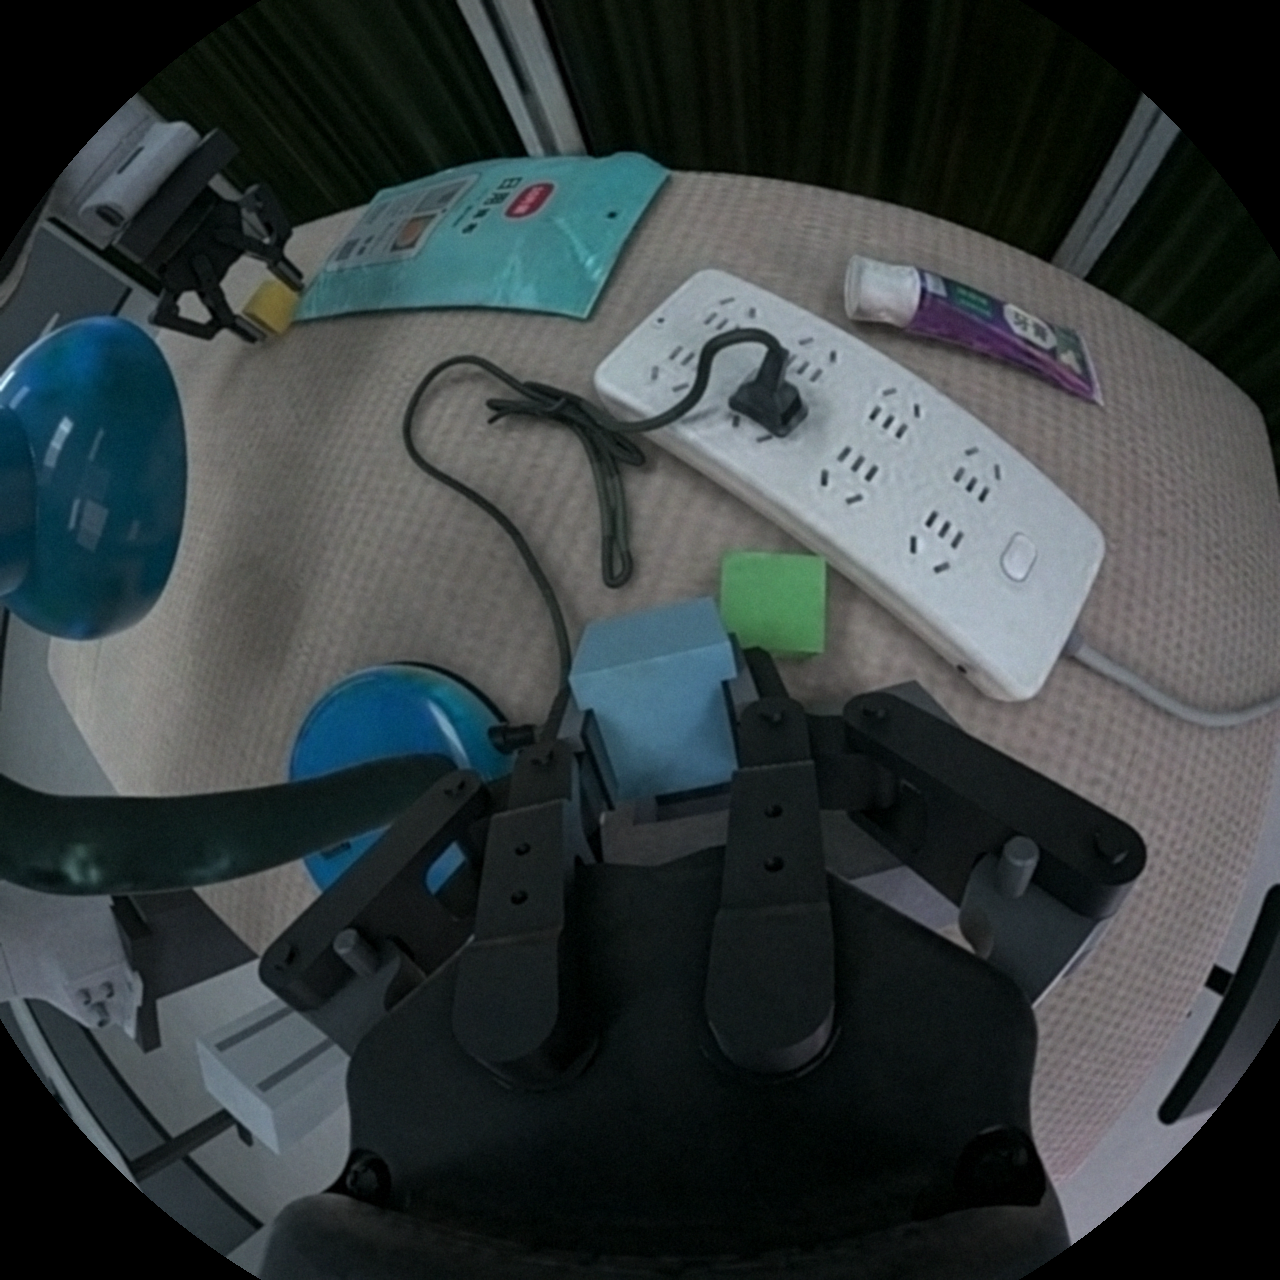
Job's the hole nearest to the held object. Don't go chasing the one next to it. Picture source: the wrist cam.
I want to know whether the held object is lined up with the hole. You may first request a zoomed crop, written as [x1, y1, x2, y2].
[470, 520, 890, 940]
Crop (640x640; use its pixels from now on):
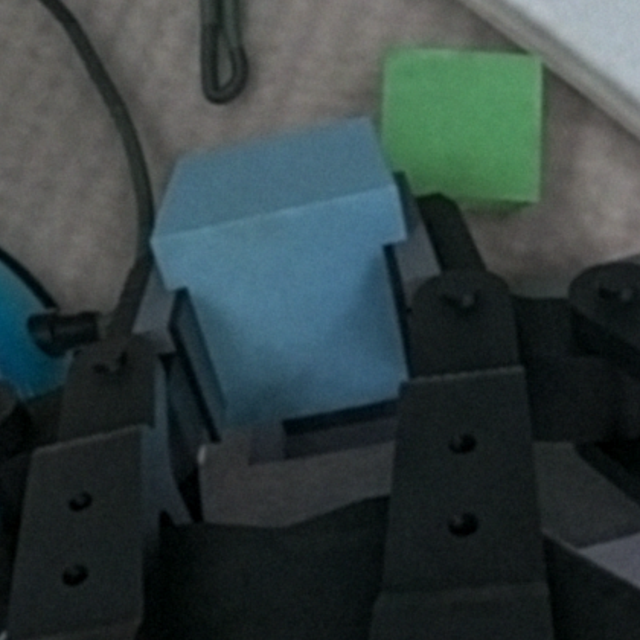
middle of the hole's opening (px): (348, 391)
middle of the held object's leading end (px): (319, 352)
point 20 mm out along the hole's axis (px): (326, 303)
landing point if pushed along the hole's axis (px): (337, 417)
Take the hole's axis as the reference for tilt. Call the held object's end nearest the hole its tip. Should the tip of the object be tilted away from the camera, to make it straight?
No
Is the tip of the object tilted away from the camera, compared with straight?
Yes
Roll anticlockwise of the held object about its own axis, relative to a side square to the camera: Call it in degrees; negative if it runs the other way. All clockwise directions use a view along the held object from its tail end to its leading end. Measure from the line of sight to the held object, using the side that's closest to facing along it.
-4.9
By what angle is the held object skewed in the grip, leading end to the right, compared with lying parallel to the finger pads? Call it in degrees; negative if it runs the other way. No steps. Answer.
-0.4
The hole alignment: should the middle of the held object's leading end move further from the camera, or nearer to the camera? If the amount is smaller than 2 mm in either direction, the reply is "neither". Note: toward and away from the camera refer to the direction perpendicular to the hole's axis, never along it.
further
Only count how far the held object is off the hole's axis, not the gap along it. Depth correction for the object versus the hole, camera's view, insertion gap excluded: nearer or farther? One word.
farther
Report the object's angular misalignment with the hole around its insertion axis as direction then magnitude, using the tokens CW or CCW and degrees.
CCW 2.5
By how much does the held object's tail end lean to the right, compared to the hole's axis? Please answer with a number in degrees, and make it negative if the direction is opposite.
1.1
